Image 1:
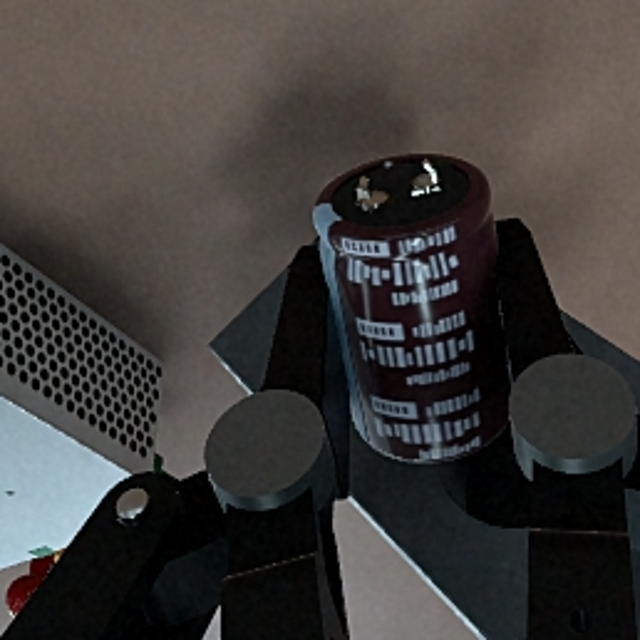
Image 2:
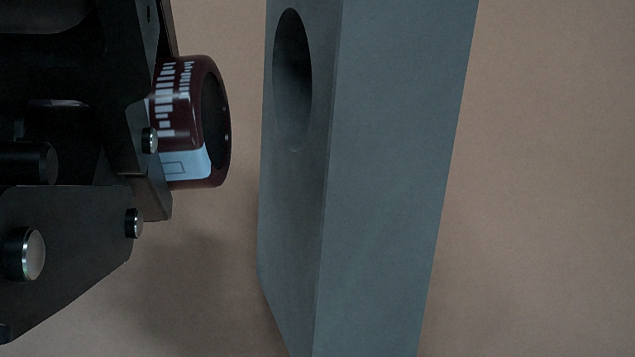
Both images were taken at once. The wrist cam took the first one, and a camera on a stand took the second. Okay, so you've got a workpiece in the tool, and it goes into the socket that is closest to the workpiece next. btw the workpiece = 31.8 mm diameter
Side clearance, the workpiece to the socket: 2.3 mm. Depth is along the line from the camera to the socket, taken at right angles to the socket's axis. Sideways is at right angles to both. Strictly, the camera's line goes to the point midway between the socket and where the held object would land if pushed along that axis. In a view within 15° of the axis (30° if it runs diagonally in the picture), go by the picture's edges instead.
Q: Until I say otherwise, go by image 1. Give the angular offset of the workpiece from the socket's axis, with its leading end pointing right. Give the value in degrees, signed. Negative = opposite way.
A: -17
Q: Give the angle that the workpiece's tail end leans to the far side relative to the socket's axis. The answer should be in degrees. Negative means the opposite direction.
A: 18
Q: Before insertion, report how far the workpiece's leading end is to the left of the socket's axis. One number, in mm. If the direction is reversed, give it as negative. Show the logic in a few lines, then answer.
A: Leading end at [435, 404], socket at [516, 434]
Gap along the axis ≈ 20.7 mm
Pushed straight in, it lands at [463, 451]
Its miss has a component of 54.5 px left
Scale that way ≈ 4.9 px/mm
Offset = 54.5 / 4.9 = 11.1 mm
Answer: 11.1
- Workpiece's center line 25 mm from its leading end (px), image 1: [416, 293]
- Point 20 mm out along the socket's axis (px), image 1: [492, 387]
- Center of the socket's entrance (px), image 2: [290, 80]
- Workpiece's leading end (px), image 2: [216, 121]
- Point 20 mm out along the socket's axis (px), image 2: [212, 82]
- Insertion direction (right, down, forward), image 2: [0.95, -0.07, 0.31]
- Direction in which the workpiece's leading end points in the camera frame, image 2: [0.99, -0.07, -0.12]
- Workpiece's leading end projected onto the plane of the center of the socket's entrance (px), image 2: [299, 117]
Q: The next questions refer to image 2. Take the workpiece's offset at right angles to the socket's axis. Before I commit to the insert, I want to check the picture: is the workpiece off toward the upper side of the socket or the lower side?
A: It's off toward the lower side in the picture.
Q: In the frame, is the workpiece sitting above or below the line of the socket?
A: Below
